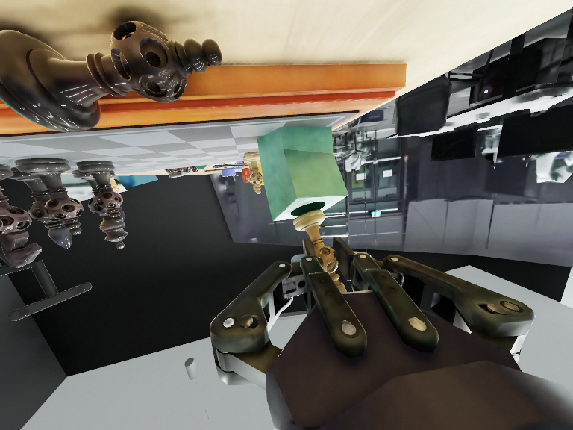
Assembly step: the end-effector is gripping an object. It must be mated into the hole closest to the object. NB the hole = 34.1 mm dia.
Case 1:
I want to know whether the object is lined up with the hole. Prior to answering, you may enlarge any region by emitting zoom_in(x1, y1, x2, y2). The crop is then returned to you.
zoom_in(250, 160, 380, 290)
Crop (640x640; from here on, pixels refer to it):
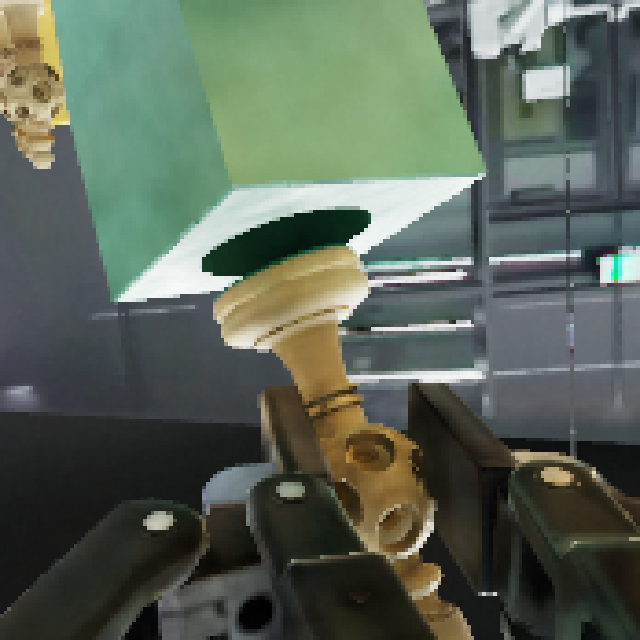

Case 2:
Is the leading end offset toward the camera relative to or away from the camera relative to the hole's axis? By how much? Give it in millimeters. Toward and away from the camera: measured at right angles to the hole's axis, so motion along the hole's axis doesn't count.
Can't tell exactly from this view: probably between 3.0 mm toward and 8.0 mm away. I'd look again from closer, or from another side.

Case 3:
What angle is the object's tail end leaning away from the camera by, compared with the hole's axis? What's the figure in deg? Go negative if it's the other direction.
1.4

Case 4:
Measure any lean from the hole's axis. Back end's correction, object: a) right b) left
b
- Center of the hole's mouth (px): [286, 244]
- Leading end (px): [282, 274]
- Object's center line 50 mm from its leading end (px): [379, 526]
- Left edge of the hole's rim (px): [200, 270]
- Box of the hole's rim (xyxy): [200, 206, 372, 276]
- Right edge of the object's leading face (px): [355, 247]
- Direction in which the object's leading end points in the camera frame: [-0.32, -0.91, 0.26]
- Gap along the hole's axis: 4.4 mm
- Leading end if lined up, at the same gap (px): [292, 265]
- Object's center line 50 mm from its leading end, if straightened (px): [359, 533]
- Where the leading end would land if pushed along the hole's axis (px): [276, 254]
